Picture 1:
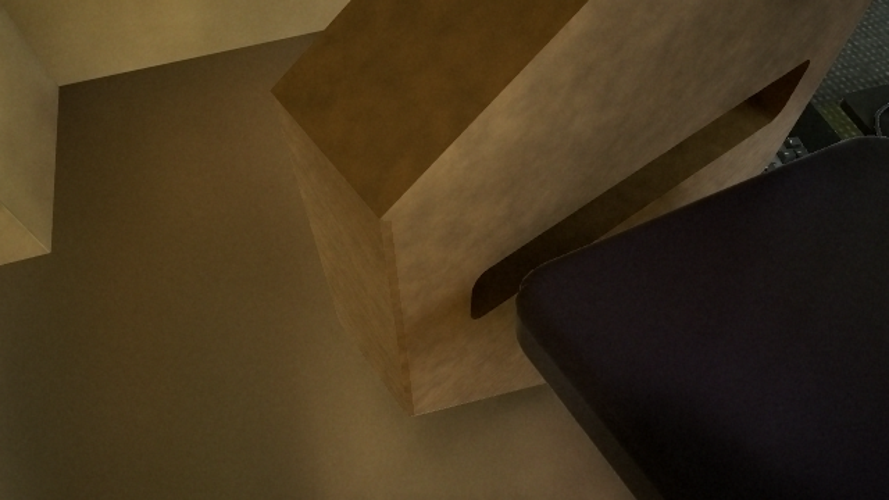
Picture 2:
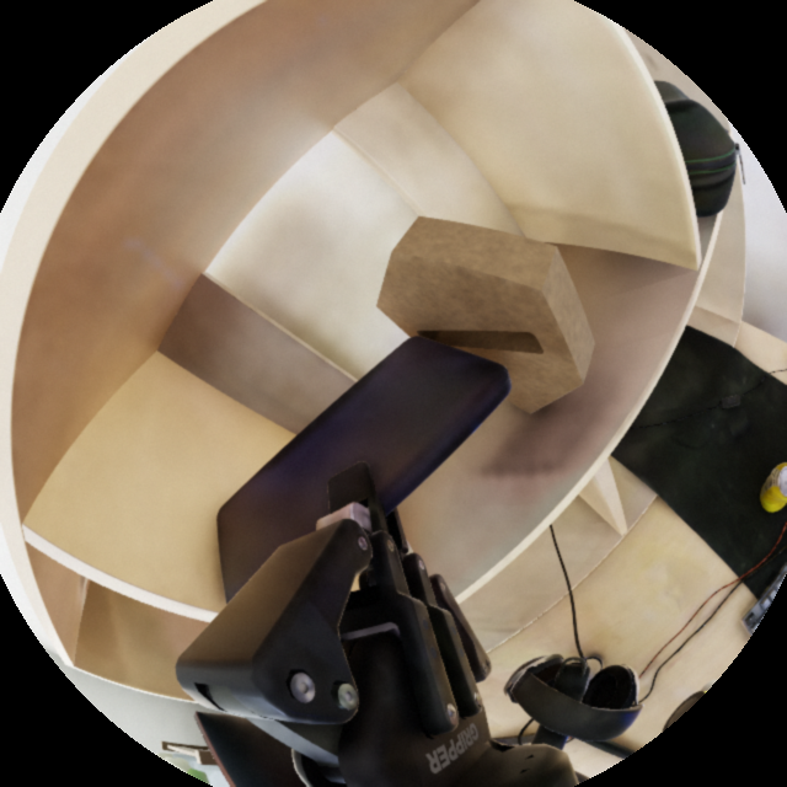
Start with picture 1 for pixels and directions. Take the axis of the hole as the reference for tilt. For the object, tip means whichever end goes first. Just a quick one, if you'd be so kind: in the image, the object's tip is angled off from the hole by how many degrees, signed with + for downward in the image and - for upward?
+2°
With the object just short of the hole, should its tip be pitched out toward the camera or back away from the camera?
Out toward the camera
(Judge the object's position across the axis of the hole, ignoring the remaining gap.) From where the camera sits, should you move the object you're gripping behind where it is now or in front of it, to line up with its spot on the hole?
Behind
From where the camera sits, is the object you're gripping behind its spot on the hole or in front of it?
In front
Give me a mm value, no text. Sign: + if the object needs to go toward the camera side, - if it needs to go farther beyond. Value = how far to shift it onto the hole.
-3
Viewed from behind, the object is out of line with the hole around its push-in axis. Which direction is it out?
Clockwise
